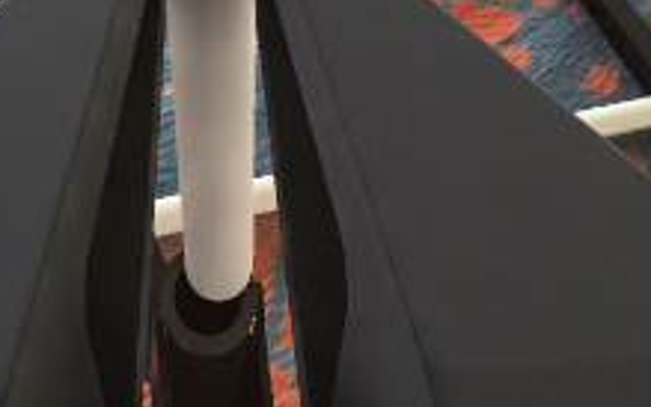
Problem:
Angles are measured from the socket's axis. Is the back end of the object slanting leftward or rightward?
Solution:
It slants leftward.
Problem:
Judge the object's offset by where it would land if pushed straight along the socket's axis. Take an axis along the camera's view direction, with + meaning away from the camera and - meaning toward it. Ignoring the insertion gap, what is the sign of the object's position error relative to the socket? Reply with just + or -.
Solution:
+
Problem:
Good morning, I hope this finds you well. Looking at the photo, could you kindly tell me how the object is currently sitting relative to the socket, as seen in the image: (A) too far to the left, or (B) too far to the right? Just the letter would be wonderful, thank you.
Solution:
B
